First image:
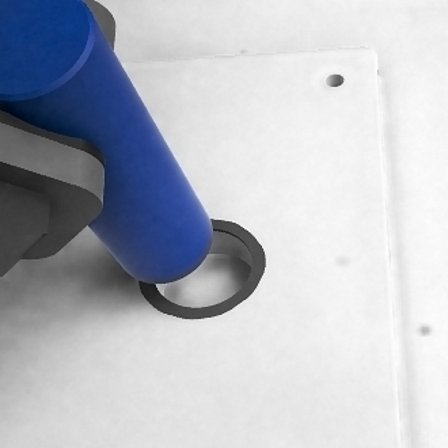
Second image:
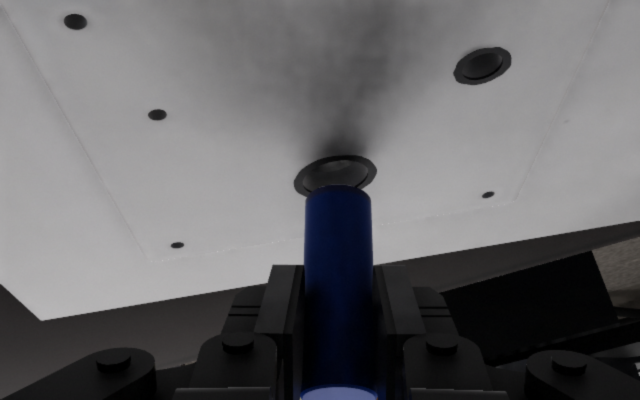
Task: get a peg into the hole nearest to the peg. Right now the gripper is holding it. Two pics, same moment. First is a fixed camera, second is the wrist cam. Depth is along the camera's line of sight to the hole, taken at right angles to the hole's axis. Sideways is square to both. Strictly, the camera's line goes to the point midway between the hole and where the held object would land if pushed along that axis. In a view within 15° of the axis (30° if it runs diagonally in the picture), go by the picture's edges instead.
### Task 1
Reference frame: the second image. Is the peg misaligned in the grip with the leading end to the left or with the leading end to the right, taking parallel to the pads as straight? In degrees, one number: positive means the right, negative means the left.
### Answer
0
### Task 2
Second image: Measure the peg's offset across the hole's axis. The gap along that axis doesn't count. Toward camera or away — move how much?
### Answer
4.2 mm away from the camera.
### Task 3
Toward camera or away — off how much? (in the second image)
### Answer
4.2 mm toward the camera.
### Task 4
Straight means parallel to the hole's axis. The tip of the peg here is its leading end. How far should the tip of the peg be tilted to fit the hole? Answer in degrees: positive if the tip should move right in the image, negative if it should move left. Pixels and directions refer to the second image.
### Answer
-10°
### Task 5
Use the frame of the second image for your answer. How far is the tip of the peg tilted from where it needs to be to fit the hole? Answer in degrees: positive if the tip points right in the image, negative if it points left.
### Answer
+10°
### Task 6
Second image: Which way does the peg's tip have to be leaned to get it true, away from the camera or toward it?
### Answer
Toward
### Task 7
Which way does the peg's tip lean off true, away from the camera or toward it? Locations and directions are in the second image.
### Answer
Away
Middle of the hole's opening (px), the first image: (202,266)
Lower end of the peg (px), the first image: (165,240)
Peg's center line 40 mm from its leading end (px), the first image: (59,88)
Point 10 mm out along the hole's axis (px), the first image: (190,230)
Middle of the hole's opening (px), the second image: (335,178)
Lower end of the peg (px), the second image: (338,201)
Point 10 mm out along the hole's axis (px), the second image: (342,212)
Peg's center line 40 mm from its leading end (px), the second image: (338,357)
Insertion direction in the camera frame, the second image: [-0.17, -0.86, 0.47]
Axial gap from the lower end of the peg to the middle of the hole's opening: 8.9 mm
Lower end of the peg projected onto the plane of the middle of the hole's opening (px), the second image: (331,170)
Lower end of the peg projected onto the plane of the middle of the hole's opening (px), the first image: (178,273)
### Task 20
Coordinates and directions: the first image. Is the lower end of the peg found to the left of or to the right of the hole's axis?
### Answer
Left
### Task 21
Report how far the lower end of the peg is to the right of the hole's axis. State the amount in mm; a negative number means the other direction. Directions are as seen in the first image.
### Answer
-4.3
